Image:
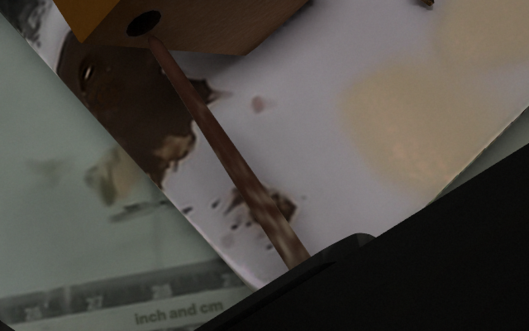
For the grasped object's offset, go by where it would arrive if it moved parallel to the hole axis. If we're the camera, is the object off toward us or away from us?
away from us
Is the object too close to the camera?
No.
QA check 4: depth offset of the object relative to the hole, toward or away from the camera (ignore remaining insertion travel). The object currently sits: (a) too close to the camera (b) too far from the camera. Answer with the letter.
b
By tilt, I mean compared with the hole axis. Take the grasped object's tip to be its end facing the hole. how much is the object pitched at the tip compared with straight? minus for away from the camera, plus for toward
+4°
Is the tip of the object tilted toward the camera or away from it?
toward
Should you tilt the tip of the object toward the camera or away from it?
away
